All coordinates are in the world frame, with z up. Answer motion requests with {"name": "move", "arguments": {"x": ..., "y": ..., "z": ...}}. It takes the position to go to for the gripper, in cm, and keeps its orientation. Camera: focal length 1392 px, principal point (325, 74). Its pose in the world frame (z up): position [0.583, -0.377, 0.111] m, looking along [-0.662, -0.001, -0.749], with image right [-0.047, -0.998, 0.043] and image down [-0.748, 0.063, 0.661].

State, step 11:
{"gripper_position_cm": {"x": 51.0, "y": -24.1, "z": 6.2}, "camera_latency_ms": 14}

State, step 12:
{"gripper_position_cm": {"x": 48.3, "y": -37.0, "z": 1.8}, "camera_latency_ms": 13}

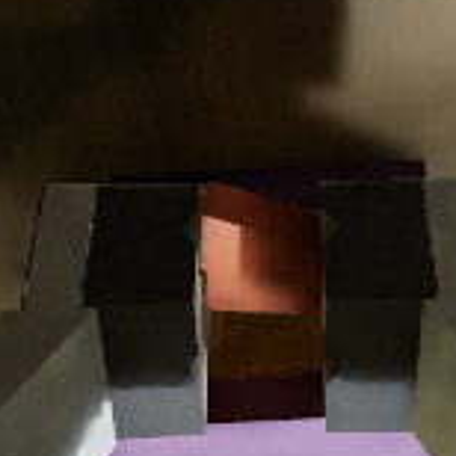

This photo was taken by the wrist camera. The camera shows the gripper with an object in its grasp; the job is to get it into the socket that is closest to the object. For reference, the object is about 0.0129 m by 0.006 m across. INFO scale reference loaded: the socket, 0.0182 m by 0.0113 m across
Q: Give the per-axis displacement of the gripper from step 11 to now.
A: {"x": -2.7, "y": -12.9, "z": -4.4}
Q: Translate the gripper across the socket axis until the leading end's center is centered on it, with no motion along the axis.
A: {"name": "move", "arguments": {"x": 48.3, "y": -37.2, "z": 2.0}}
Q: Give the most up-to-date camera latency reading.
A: 13 ms
